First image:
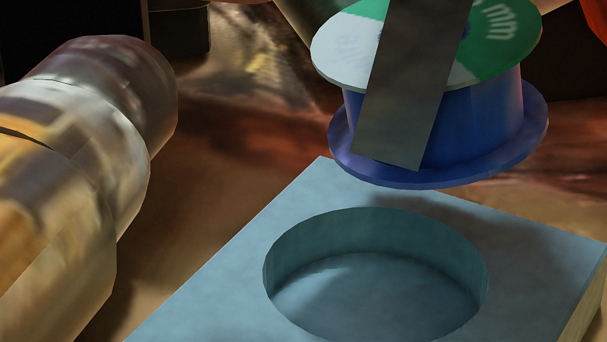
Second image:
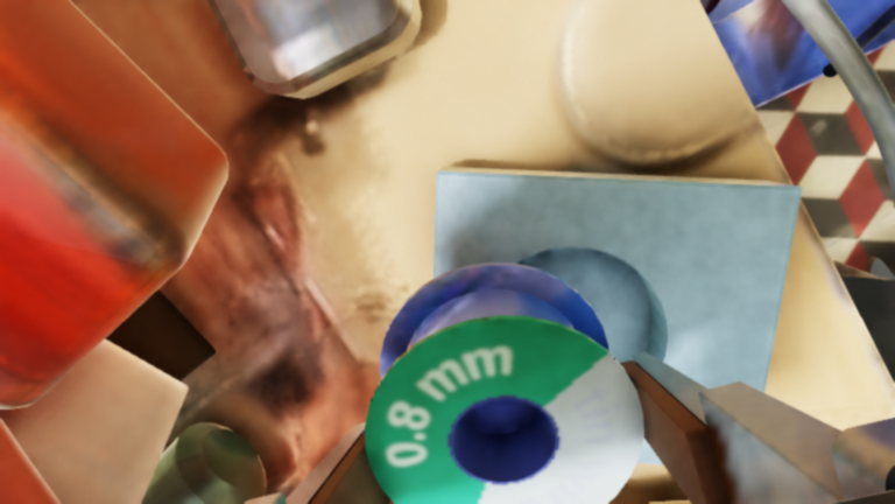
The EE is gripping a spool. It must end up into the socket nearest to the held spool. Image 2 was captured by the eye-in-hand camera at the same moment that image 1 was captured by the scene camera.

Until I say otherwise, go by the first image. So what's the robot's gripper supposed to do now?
Tilt the spool's back end 10° to the right, pivoting on its leading end. Move the spool 13.6 mm to the left and 19.4 mm toward the viewer. Then slide it straight in.
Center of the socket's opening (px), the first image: (375, 271)
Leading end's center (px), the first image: (436, 126)
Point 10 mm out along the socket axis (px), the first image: (376, 240)
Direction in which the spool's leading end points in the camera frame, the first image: [0.18, 0.82, 0.54]
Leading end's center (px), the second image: (493, 366)
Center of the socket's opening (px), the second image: (569, 339)
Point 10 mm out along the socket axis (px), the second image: (573, 353)
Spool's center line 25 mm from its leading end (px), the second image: (502, 434)
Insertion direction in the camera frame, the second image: [0.09, -0.22, 0.97]
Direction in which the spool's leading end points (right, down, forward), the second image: [0.00, -0.37, 0.93]
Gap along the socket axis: 33.1 mm
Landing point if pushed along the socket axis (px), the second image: (494, 320)
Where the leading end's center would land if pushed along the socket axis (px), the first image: (428, 230)
